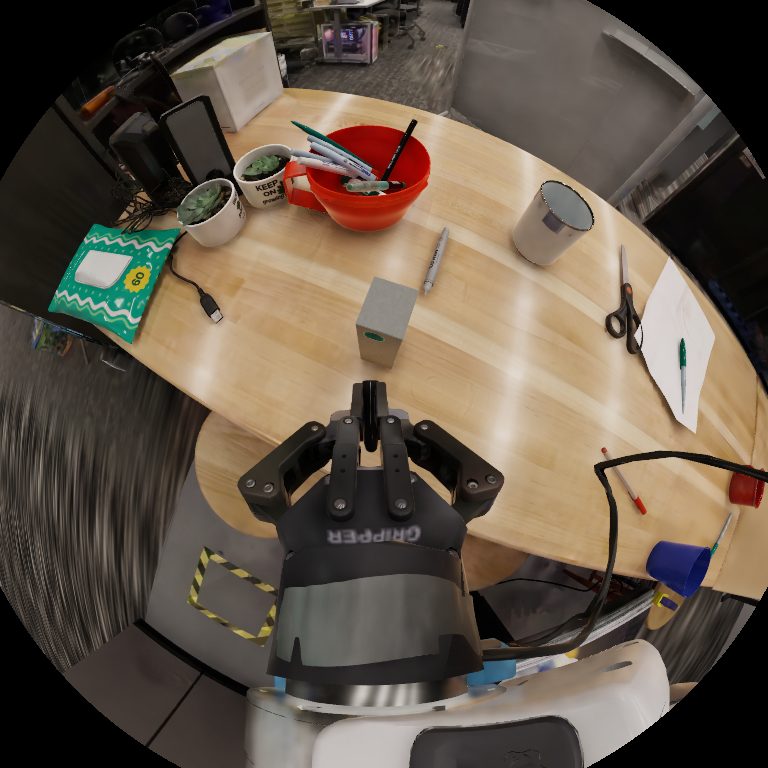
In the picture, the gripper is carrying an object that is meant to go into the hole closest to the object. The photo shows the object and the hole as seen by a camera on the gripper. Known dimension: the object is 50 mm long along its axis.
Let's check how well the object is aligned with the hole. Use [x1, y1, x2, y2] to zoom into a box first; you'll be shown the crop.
[290, 290, 460, 460]
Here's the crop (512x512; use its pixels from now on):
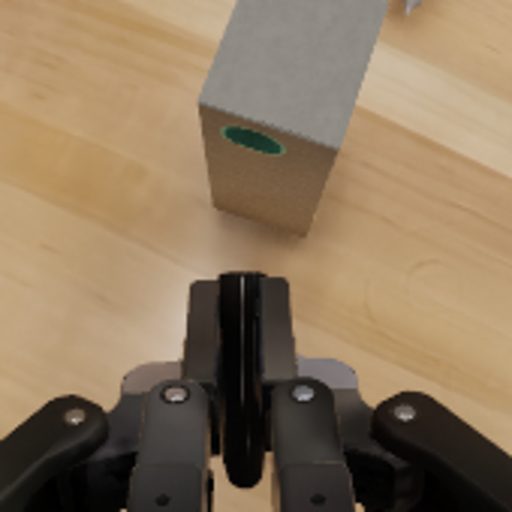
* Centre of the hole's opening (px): (251, 140)
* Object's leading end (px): (241, 274)
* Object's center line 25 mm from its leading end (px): (243, 380)
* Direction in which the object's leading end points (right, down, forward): [-0.02, -0.99, 0.10]
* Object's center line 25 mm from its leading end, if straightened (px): (206, 374)
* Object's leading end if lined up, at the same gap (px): (208, 262)
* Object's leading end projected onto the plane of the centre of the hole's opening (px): (284, 152)
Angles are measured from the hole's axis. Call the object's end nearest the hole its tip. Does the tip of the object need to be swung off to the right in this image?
Yes.
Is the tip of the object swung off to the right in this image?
No.
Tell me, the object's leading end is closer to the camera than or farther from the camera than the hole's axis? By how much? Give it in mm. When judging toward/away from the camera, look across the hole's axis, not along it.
Unclear from this view: probably between 1.0 mm closer and 10.0 mm farther. A closer look or another angle would help.
